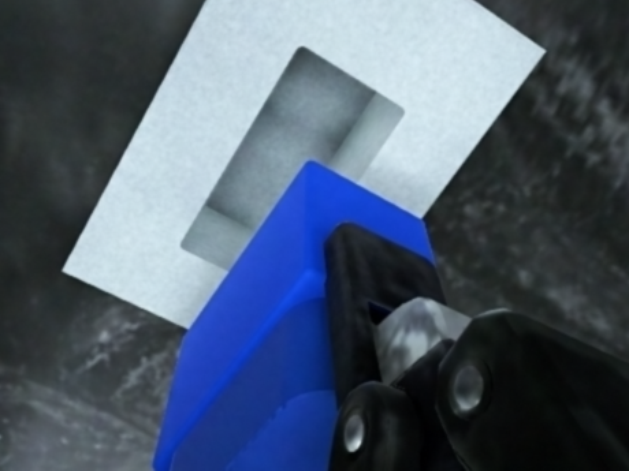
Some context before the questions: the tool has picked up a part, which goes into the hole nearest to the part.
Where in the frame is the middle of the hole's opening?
[288, 181]
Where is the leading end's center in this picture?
[295, 284]
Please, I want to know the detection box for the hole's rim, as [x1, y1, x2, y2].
[178, 43, 407, 297]
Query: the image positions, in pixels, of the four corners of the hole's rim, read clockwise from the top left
[300, 43], [407, 110], [279, 297], [178, 246]
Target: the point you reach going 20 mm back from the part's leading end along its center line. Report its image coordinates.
[293, 344]
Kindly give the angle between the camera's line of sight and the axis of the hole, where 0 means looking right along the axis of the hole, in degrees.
21.1
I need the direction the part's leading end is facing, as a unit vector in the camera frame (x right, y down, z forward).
[0.01, -0.54, 0.84]
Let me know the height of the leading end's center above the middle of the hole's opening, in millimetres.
24.4
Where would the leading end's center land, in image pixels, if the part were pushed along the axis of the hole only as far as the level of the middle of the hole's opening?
[291, 240]
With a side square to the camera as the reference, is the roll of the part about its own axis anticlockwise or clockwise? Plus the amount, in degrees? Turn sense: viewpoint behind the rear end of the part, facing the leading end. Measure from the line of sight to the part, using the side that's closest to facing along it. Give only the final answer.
29.5 degrees clockwise
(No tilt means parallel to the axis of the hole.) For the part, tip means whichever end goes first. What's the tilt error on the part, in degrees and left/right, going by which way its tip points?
4.8° right
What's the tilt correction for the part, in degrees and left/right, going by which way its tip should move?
4.8° left
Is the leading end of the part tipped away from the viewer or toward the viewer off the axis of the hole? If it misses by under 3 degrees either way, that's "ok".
toward
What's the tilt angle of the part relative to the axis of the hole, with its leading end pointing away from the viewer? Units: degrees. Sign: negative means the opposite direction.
-9.1
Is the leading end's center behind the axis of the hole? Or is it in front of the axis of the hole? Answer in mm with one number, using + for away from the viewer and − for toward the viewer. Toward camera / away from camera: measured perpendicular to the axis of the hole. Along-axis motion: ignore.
17.7
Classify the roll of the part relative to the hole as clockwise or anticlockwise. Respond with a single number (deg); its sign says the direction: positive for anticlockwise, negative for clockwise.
0.6
